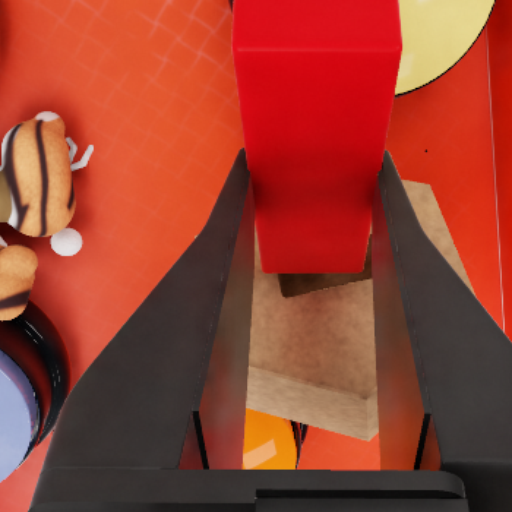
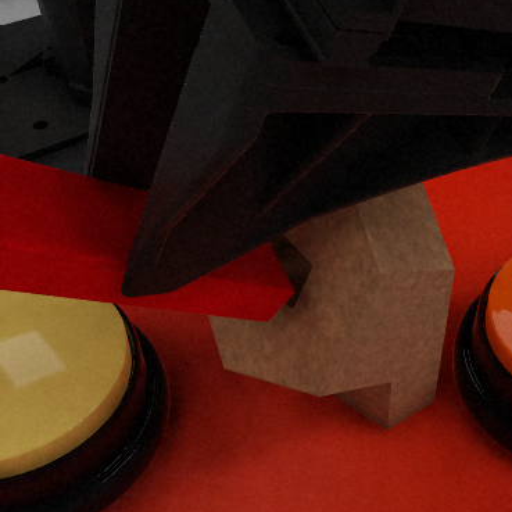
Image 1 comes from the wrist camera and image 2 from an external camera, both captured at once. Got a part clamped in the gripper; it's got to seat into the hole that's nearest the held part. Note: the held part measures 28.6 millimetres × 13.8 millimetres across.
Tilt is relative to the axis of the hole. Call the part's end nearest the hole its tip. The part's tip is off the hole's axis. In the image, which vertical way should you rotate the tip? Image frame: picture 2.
Up

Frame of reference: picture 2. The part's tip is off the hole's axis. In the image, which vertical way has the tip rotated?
Down

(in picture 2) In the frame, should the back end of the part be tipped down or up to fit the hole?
down

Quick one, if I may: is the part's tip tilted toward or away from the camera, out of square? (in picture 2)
Away

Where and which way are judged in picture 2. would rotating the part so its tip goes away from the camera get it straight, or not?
no

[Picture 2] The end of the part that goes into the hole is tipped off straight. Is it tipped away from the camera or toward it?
away

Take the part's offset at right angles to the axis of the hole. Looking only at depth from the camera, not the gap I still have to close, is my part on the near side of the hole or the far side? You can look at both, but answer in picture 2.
It's on the near side.

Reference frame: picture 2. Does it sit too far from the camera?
No.

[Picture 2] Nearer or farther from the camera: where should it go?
farther

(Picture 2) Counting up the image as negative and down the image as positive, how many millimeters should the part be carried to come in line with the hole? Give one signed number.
-4 mm

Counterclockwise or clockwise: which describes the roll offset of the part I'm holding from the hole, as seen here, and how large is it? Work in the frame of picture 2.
Clockwise, 11.9°.

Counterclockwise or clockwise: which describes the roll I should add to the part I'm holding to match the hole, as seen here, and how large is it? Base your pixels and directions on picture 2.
Counterclockwise, 11.9°.
